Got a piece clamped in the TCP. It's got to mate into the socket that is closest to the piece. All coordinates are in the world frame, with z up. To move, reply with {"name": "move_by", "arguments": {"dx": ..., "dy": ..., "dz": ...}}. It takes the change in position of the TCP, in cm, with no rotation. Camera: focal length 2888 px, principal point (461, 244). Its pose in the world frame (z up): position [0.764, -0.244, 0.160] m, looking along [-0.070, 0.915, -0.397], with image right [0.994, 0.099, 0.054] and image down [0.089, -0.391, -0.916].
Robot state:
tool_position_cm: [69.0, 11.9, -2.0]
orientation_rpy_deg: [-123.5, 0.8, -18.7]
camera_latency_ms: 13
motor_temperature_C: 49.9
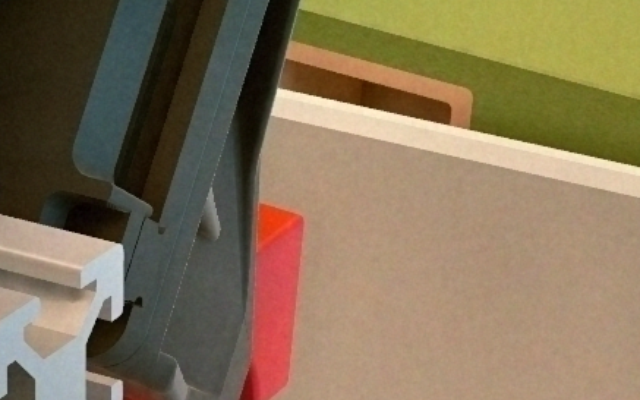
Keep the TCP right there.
{"name": "move_by", "arguments": {"dx": 0.0, "dy": 0.0, "dz": 0.0}}
